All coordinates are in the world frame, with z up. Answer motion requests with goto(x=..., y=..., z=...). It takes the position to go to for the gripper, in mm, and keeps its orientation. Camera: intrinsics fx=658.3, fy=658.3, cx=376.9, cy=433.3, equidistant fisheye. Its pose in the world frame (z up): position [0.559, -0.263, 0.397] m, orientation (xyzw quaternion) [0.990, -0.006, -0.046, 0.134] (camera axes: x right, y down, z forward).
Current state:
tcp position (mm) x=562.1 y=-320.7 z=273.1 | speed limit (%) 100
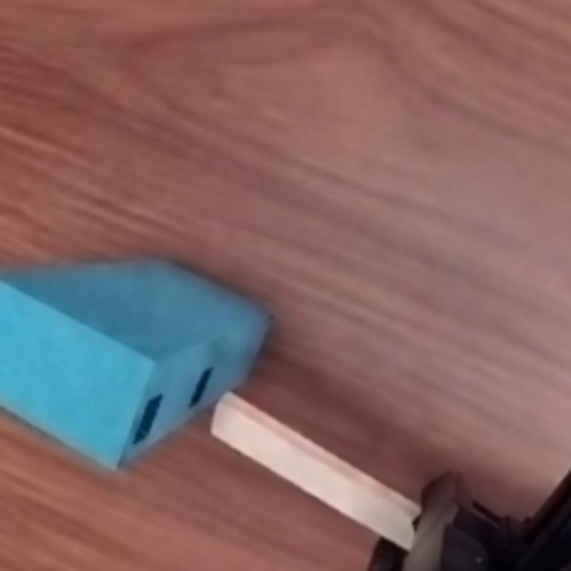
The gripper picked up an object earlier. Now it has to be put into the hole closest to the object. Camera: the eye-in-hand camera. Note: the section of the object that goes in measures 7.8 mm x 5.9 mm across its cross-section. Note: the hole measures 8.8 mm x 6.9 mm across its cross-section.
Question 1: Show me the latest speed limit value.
100%
